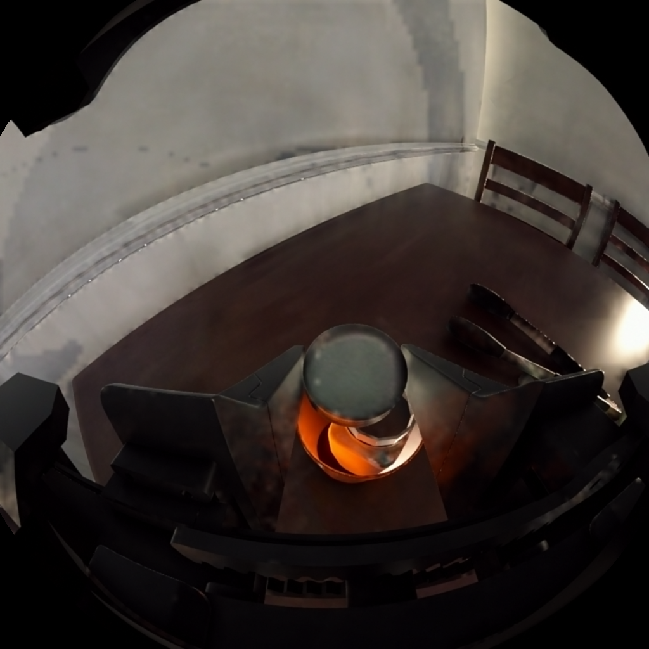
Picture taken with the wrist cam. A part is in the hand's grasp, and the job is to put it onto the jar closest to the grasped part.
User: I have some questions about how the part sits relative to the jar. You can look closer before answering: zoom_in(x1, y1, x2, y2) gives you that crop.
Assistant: zoom_in(250, 290, 450, 490)
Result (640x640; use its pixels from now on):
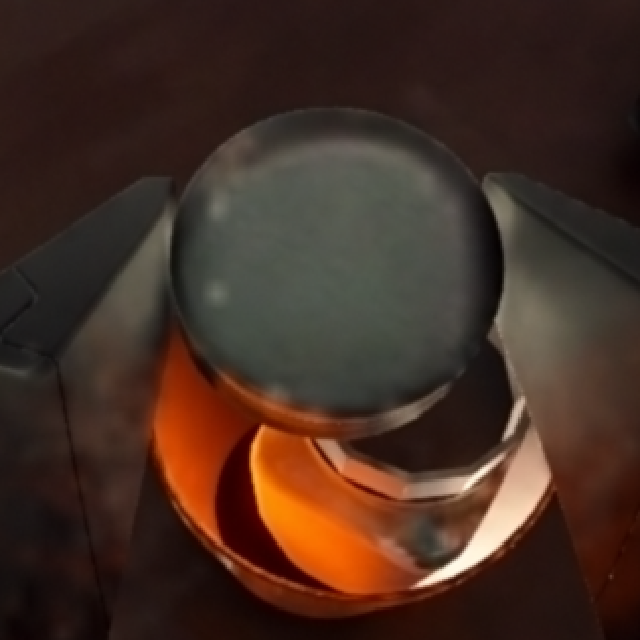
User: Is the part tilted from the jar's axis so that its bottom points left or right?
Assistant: left
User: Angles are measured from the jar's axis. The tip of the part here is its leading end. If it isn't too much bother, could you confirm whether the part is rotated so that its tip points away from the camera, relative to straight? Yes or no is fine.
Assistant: Yes
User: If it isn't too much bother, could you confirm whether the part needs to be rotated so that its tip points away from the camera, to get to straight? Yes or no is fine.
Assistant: No
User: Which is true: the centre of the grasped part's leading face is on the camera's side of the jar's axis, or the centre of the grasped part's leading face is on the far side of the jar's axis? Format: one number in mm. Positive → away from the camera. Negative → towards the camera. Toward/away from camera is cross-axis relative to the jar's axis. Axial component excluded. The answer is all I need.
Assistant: +1
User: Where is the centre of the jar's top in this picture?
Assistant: [423, 369]
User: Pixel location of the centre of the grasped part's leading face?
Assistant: [330, 286]
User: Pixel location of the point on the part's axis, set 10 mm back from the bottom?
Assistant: [338, 256]
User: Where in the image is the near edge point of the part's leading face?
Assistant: [282, 433]
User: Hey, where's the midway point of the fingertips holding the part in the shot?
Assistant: [314, 214]
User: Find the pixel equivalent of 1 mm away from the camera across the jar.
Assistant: 6.0
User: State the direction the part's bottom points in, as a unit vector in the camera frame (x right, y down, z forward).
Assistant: [0.00, 0.56, 0.83]
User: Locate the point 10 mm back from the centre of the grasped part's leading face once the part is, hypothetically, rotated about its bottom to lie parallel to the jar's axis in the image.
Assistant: [336, 246]
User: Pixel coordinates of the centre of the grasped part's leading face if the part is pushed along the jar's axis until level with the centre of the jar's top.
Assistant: [322, 339]
